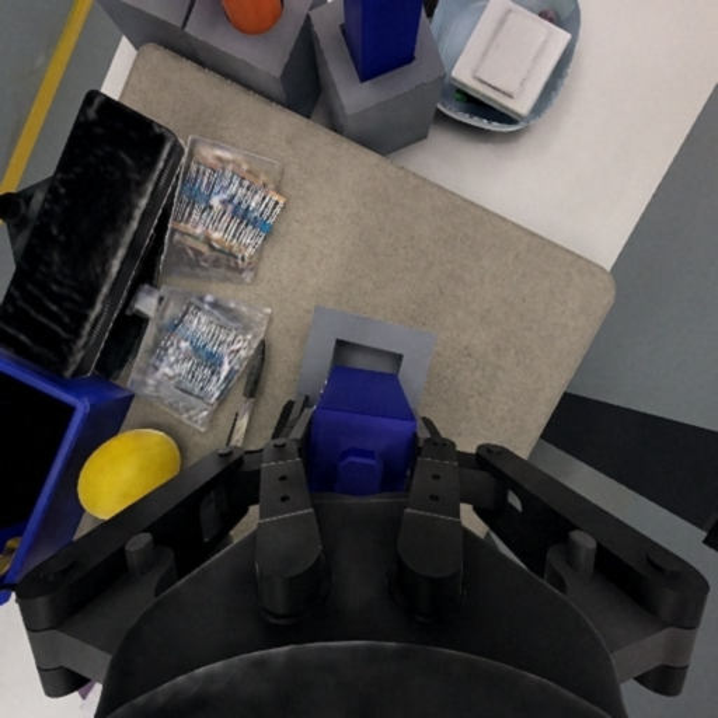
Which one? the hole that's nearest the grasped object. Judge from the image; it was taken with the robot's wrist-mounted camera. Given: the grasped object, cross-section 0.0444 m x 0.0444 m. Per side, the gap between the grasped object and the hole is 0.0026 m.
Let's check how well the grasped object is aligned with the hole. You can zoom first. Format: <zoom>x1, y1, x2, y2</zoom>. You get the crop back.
<zoom>260, 300, 490, 530</zoom>
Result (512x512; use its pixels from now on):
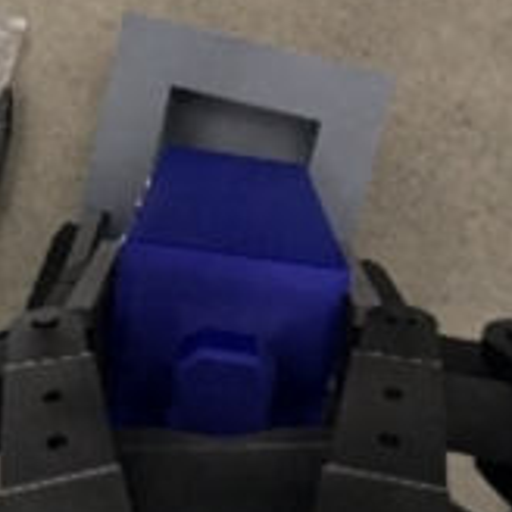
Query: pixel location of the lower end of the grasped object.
(225, 221)
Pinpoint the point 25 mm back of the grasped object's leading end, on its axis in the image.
(224, 252)
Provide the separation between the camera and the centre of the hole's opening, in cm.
20.6 cm
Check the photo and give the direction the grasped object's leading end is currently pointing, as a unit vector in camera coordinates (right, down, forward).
[0.02, -0.21, 0.98]
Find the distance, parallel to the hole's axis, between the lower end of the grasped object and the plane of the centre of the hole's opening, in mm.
Can't tell exactly from nearly end-on: about 0 to 9 mm. A look from the side would settle it.
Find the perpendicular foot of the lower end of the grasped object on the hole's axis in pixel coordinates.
(227, 179)
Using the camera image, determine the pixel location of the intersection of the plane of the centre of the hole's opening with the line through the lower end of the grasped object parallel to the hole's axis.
(225, 218)
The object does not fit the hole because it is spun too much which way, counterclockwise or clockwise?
counterclockwise
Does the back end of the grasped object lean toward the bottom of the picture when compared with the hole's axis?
Yes
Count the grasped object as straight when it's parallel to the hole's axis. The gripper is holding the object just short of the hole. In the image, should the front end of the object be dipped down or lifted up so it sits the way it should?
down
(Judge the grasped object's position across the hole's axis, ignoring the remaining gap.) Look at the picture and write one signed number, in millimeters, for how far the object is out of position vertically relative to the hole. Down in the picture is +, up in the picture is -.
+13.2 mm
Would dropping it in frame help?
No
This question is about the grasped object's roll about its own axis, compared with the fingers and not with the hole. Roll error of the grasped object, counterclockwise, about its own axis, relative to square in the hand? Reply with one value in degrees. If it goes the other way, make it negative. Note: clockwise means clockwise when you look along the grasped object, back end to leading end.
-9
